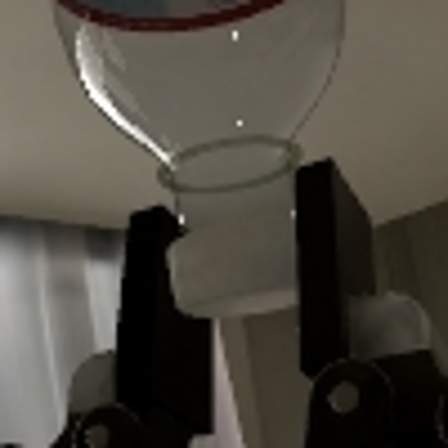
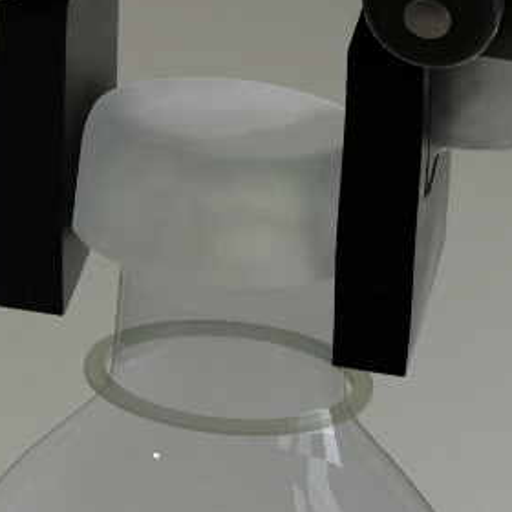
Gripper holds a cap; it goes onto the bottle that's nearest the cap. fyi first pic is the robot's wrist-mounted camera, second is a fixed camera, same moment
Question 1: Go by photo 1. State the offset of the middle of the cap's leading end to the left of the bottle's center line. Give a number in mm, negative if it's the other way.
-1

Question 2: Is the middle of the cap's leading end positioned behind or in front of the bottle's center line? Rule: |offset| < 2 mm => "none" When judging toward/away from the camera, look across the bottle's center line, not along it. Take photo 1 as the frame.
in front

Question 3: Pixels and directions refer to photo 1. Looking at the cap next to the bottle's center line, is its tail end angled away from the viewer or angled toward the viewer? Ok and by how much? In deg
away, 1°
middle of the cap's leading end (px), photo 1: (245, 239)
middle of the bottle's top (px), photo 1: (239, 220)
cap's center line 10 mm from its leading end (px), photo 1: (254, 293)
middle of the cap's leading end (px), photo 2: (219, 235)
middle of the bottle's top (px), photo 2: (237, 274)
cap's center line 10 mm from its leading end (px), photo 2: (229, 135)
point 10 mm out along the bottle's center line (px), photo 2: (246, 175)
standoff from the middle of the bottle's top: 5 mm
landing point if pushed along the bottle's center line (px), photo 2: (215, 281)
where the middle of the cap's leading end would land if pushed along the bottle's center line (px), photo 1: (241, 214)
